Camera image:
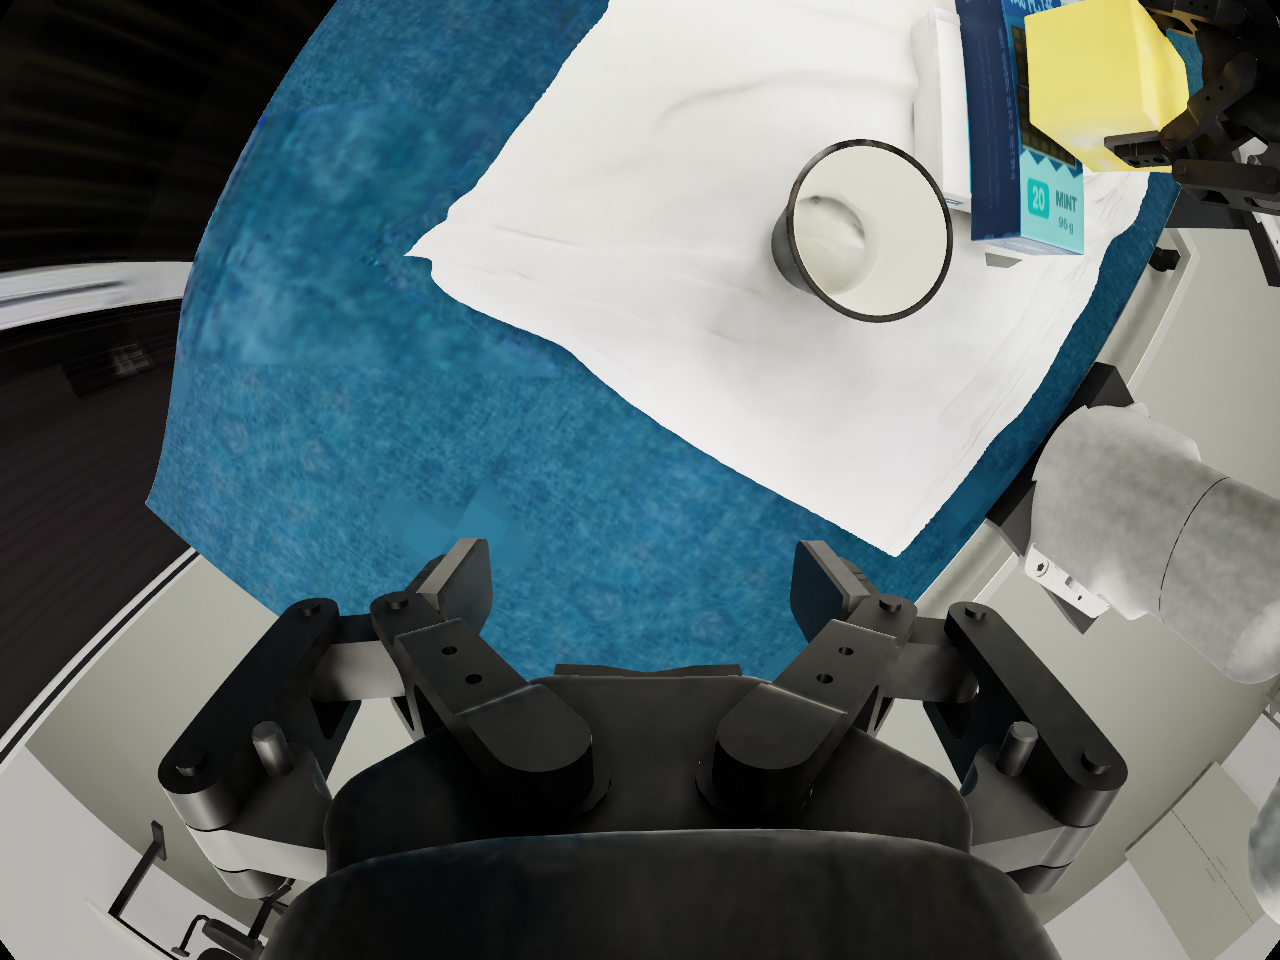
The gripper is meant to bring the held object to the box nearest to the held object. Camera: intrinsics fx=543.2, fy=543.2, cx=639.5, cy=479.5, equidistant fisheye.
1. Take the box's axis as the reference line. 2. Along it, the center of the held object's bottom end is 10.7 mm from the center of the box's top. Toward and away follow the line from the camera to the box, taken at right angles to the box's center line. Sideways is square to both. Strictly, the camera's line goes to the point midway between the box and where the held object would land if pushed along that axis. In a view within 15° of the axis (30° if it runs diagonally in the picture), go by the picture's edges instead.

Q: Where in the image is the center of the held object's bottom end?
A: x=1062, y=95

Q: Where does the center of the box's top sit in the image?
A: x=1047, y=93

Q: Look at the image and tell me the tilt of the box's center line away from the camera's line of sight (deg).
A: 48

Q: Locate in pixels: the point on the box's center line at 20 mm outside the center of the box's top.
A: x=1069, y=85

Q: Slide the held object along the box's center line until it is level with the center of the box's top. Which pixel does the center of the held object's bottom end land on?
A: x=1050, y=99

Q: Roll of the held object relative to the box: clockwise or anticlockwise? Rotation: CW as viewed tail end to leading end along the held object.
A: Clockwise

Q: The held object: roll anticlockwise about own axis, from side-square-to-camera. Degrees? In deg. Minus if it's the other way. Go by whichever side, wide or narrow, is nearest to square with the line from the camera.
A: -32

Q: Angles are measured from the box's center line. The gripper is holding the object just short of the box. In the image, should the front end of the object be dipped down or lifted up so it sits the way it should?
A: down

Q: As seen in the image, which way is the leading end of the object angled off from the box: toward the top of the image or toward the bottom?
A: top

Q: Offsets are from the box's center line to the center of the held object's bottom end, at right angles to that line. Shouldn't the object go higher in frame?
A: Yes

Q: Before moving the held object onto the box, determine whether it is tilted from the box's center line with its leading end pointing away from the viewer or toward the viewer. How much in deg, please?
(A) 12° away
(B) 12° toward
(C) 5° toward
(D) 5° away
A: B

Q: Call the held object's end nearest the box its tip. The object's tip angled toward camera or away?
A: toward
